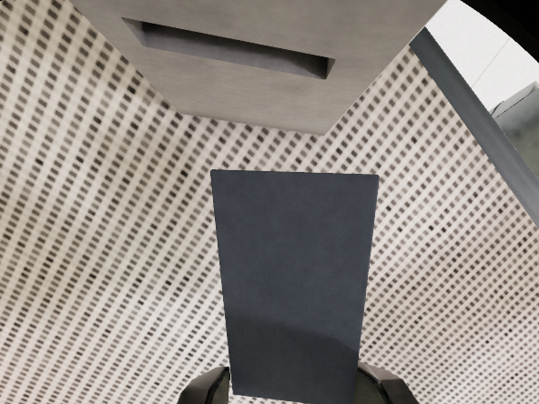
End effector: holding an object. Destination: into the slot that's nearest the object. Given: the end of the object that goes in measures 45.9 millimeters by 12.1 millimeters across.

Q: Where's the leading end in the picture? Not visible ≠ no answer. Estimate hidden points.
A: (295, 173)
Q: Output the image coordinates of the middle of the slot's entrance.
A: (236, 52)
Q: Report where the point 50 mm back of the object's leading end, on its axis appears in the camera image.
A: (291, 335)
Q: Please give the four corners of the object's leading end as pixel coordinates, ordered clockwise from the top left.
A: (209, 168), (380, 173), (375, 178), (225, 173)
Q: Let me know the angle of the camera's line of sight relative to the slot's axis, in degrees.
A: 72 deg
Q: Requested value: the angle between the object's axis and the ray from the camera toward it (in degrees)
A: 85 deg
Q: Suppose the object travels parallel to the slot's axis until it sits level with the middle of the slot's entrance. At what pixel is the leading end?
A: (305, 63)
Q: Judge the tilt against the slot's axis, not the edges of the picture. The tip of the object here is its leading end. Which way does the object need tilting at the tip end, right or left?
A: Right
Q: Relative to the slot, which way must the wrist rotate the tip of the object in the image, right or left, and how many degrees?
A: Right, 4 degrees
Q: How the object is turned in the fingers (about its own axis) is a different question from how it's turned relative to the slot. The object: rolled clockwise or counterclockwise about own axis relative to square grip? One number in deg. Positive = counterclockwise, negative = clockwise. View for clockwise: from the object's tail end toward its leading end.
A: 13
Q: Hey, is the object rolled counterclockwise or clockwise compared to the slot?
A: counterclockwise
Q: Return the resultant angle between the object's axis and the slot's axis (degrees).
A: 4 deg
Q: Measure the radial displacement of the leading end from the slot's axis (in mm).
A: 17 mm
